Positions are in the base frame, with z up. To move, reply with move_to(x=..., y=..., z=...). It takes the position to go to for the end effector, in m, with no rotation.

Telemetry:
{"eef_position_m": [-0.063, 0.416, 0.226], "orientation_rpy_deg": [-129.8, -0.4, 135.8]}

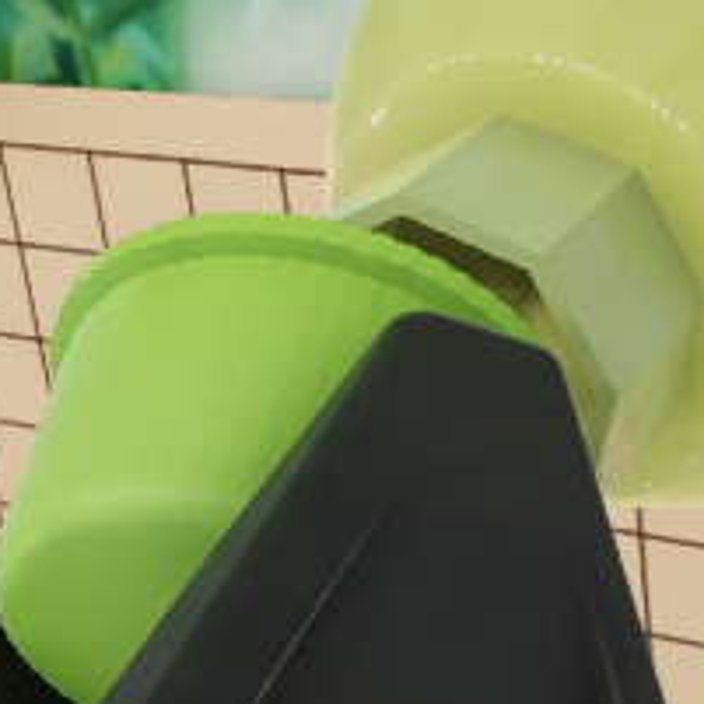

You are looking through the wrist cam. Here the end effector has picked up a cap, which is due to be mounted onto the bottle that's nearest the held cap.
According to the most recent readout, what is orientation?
[-129.8, -0.4, 135.8]
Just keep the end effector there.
move_to(x=-0.063, y=0.416, z=0.226)
